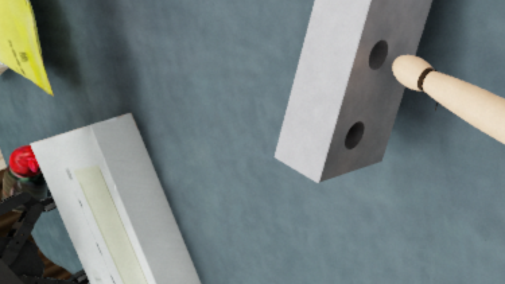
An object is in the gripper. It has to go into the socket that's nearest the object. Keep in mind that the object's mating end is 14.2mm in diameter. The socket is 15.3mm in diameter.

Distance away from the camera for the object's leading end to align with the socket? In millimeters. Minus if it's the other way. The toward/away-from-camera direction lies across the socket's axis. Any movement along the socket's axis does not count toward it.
3
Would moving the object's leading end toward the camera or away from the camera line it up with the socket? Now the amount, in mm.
away, 3 mm
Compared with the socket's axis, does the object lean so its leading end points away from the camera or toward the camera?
away
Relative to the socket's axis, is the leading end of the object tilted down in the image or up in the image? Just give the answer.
up
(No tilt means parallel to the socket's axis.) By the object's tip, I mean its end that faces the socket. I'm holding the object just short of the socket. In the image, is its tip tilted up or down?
Up
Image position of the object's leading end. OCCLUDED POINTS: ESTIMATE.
(395, 62)
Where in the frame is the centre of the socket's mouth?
(378, 55)
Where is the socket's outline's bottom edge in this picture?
(372, 69)
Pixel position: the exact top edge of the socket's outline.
(384, 40)
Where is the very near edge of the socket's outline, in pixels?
(370, 51)
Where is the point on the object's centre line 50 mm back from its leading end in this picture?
(481, 108)
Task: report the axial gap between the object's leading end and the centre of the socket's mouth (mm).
12 mm
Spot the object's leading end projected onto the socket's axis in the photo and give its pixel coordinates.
(398, 63)
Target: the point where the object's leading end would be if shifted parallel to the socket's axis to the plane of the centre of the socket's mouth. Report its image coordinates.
(375, 54)
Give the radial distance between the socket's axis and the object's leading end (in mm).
3 mm
